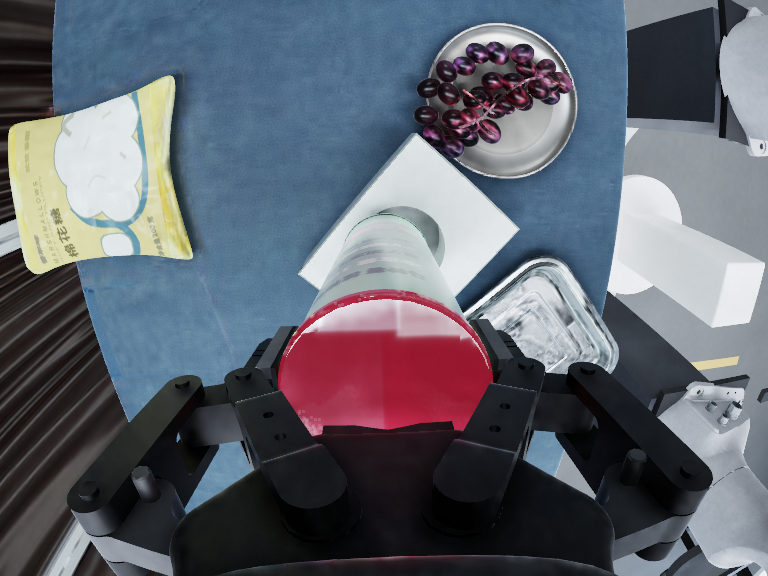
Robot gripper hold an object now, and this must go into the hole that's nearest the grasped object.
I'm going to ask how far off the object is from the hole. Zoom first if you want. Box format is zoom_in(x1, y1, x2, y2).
zoom_in(200, 140, 600, 540)
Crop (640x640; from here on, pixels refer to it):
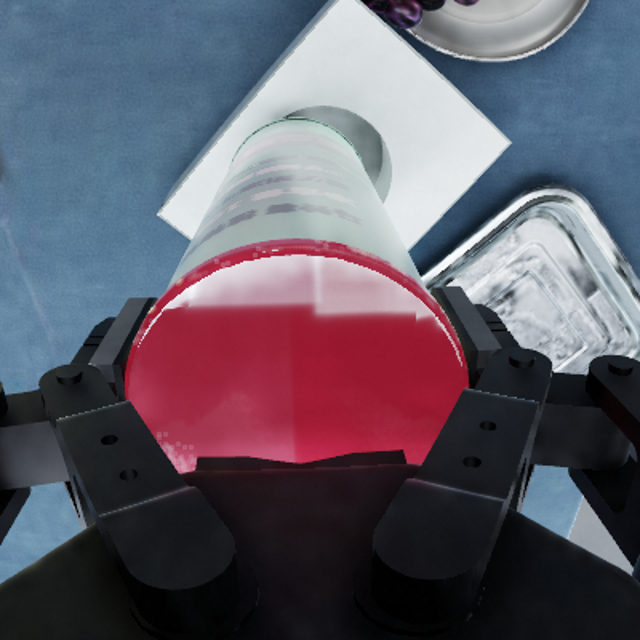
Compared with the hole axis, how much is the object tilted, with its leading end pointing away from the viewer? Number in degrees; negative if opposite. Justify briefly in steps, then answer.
If it were straight, the object would be seen about 18° from end-on
It's seen about 13° from end-on
Its tail end leans 18 - 13 = 5° toward the viewer, so its leading end points away from the viewer
=> 5
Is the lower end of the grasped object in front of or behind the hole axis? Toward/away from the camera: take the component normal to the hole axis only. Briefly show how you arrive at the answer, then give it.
Leading end at (296, 186), hole at (322, 174)
Gap along the axis ≈ 3.8 mm
Pushed straight in, it lands at (296, 184)
Its miss has a component of 6.9 px away from the viewer
Scale that way ≈ 1.94 px/mm
Offset = 6.9 / 1.94 = 3.6 mm
=> Behind
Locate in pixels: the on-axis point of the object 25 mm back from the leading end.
(296, 198)
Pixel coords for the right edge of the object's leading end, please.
(365, 180)
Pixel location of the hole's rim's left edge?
(252, 181)
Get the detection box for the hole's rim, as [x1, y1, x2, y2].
[252, 105, 392, 239]
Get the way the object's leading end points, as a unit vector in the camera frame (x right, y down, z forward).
[0.00, -0.30, 0.96]
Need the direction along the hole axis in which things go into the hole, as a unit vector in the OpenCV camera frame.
[0.00, -0.38, 0.93]
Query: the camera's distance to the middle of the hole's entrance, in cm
31.4 cm
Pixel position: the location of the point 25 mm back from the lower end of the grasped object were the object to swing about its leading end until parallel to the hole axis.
(297, 203)
